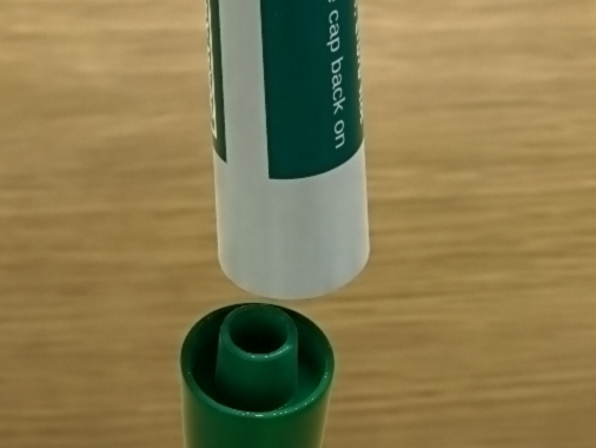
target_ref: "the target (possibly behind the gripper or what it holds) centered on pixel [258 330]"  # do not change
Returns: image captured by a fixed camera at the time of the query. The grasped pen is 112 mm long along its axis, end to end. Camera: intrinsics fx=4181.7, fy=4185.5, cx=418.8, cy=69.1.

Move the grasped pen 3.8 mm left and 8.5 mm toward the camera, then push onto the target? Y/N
No. Swing the grasped pen's top 5° right and 11° toward the camera, pivoting on its leading end. Then make that move, and push it straight on.
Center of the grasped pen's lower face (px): x=294, y=256
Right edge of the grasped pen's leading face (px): x=369, y=255
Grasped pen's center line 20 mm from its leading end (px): x=287, y=120
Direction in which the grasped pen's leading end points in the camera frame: [0.02, 0.83, 0.56]
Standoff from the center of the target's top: 4.3 mm
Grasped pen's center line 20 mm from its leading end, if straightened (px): x=300, y=140
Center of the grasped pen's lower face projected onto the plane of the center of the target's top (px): x=292, y=280
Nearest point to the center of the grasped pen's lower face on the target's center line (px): x=259, y=307
